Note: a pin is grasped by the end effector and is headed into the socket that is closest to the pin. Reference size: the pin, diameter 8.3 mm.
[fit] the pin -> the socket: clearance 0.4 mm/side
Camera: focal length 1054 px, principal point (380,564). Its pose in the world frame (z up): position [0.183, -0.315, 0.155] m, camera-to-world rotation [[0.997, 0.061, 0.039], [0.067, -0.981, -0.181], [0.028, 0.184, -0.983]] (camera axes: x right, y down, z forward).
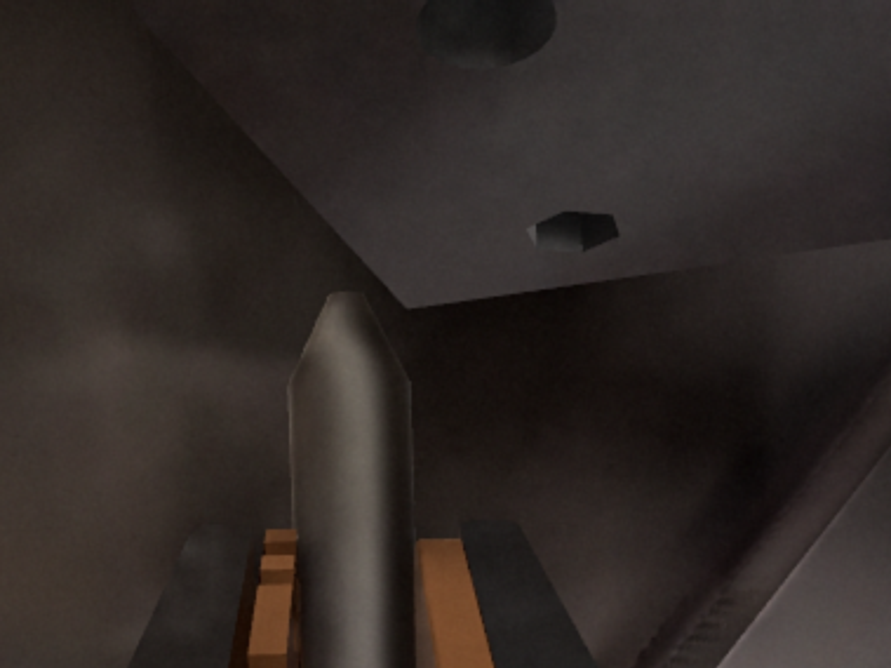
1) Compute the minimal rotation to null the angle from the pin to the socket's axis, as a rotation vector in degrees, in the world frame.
[-10, -1, -2]
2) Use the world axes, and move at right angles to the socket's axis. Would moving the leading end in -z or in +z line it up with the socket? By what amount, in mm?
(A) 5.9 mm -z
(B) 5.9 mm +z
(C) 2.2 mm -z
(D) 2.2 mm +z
B
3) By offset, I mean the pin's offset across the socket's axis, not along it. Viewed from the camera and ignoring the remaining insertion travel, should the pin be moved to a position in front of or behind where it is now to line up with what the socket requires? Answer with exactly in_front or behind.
in_front
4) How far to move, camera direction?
5.7 mm toward the camera.
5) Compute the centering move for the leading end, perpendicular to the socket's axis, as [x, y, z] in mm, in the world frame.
[8.9, 2.6, 5.9]
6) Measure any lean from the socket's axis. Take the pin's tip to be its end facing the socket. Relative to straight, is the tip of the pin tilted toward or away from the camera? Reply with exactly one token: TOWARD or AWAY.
TOWARD
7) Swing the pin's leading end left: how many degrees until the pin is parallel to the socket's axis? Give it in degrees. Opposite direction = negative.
-1
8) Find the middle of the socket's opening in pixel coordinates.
(485,26)
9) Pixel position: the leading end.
(346,295)
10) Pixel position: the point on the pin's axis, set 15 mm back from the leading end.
(353,514)
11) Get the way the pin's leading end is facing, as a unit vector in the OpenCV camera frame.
[-0.03, -1.00, -0.03]
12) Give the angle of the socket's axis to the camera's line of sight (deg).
55
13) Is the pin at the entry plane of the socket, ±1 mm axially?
No
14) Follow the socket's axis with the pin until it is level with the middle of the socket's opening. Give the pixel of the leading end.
(346,81)
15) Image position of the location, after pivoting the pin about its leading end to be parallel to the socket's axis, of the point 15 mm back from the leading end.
(345,510)
